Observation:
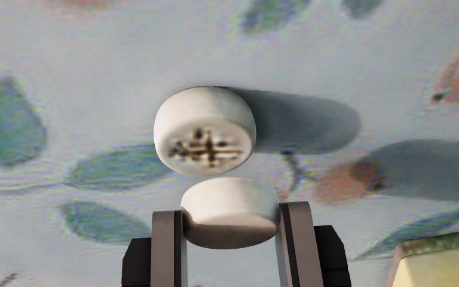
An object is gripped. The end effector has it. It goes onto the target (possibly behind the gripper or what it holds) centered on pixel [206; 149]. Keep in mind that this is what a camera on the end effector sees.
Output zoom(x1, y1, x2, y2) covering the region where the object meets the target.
zoom(120, 20, 360, 260)
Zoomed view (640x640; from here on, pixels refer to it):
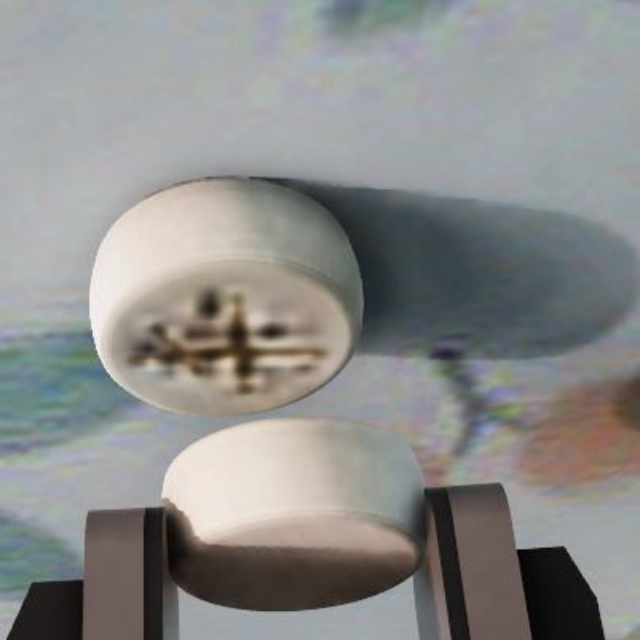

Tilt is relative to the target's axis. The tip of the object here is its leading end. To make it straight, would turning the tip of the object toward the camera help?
No

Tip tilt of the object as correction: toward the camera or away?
As correction, the tip should be tilted 7° away from the camera.

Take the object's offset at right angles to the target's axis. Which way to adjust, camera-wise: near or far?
Near.

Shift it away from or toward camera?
Toward
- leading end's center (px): (290, 469)
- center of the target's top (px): (230, 346)
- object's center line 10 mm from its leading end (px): (298, 568)
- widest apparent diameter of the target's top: 268 px
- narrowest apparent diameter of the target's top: 162 px
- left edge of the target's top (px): (95, 358)
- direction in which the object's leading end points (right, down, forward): [-0.07, -0.86, 0.51]
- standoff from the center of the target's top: 5.3 mm
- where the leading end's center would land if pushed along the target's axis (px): (286, 422)
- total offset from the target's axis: 13.7 mm
